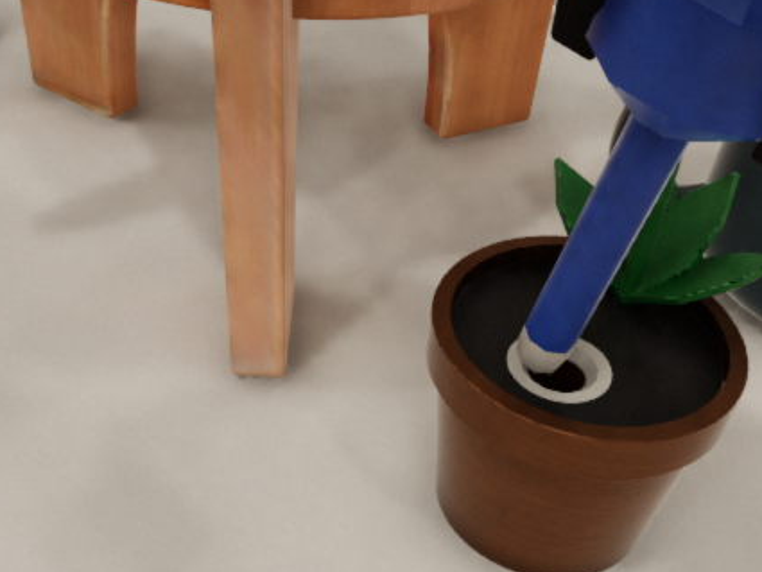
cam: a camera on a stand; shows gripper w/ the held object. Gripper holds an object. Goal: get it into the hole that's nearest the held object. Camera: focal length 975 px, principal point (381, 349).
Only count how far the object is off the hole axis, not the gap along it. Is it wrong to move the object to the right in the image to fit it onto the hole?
No
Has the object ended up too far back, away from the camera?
No
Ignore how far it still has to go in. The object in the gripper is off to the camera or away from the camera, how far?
To the camera, 3 mm.
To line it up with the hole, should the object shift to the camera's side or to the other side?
the other side
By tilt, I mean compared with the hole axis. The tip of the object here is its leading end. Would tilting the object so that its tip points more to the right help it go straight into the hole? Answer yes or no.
yes
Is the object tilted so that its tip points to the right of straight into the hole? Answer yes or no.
no
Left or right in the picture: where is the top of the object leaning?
Right
